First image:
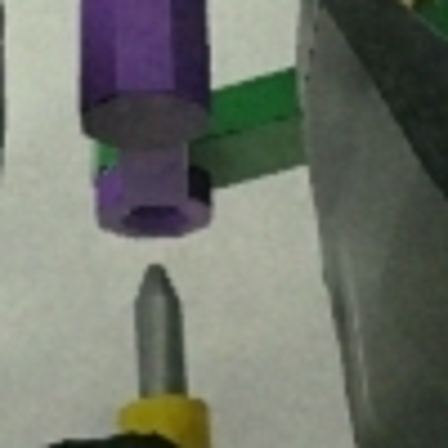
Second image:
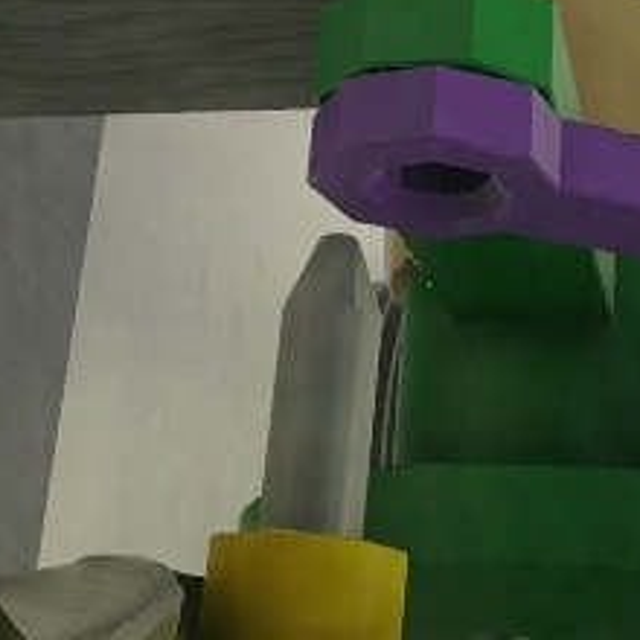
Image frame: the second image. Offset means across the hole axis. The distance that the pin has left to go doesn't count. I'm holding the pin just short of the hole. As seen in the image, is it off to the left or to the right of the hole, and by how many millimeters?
To the left, 6.8 mm

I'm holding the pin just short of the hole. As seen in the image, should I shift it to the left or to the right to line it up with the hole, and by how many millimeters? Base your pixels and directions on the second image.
To the right, 6.8 mm

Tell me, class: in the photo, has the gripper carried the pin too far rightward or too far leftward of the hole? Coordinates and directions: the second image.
It has carried it too far leftward.

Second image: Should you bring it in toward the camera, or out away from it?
Out away from it

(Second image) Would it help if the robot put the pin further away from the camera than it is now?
Yes
